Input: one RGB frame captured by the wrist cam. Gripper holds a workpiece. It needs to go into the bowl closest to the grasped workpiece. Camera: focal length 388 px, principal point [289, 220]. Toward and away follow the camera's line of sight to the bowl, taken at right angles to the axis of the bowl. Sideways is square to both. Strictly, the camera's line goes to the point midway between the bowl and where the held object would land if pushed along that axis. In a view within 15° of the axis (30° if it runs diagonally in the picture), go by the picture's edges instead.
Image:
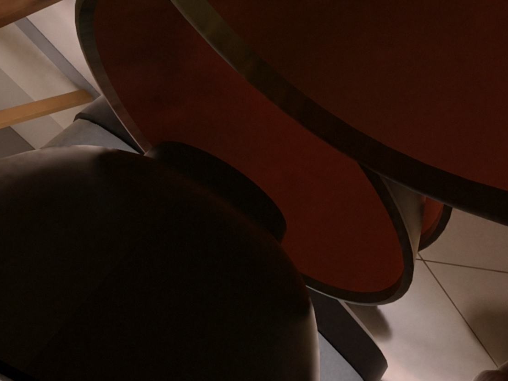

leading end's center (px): [219, 194]
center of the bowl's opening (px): [233, 181]
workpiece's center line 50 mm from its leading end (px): [126, 334]
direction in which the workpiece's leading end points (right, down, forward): [0.45, -0.81, 0.38]
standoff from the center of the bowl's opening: 4.4 mm
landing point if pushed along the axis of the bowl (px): [228, 185]
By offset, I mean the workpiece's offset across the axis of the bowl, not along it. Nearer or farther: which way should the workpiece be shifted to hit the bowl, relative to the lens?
Nearer
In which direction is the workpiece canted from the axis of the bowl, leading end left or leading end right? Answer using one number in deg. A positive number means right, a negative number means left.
-9.4
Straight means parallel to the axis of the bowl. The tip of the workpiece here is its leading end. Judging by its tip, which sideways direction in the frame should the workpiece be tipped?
Right
